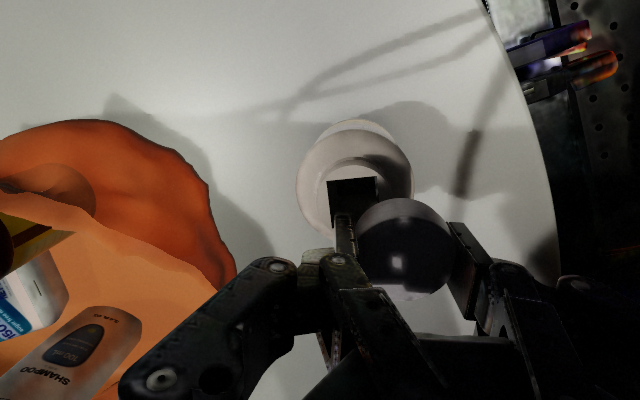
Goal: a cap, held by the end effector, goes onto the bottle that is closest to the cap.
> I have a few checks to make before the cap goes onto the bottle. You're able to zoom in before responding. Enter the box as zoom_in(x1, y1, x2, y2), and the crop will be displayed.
zoom_in(260, 80, 550, 370)
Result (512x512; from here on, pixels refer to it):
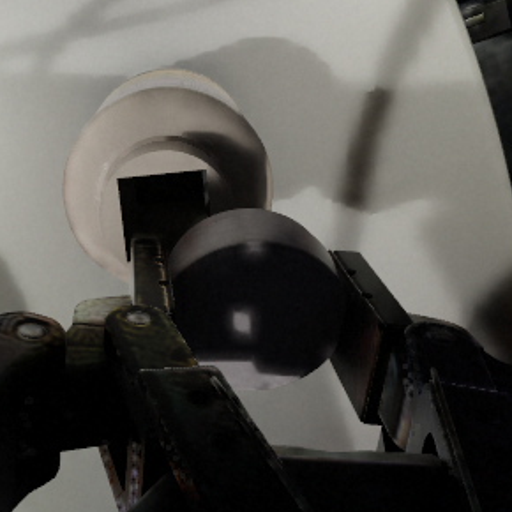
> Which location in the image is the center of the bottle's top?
(165, 216)
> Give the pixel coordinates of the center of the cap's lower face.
(244, 277)
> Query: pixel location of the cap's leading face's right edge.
(325, 268)
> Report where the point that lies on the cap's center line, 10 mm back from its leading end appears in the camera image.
(249, 303)
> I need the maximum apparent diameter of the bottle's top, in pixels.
135
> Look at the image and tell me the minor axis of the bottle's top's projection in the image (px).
128
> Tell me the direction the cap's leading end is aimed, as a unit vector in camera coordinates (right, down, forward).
[0.06, -0.49, 0.87]
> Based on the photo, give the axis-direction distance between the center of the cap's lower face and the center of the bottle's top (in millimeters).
7.3
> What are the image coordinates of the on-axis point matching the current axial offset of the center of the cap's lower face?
(165, 225)
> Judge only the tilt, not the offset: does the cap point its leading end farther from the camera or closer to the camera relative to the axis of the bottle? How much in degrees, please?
14° closer
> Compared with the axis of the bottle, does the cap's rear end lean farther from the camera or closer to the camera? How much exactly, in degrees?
14° farther
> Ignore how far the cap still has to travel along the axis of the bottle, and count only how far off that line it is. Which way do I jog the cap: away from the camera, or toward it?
toward
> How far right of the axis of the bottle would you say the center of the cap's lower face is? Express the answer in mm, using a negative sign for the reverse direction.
16.2
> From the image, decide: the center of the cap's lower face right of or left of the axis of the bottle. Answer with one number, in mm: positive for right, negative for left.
16.2
